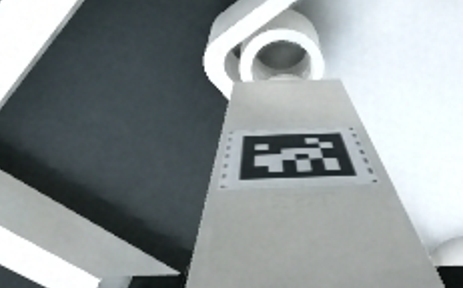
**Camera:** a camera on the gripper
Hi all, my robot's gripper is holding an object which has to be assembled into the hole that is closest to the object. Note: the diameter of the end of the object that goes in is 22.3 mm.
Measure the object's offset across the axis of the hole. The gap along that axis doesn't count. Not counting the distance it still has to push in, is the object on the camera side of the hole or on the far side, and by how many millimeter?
On the camera side, 1.8 mm.

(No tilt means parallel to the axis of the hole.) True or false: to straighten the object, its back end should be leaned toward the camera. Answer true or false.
false
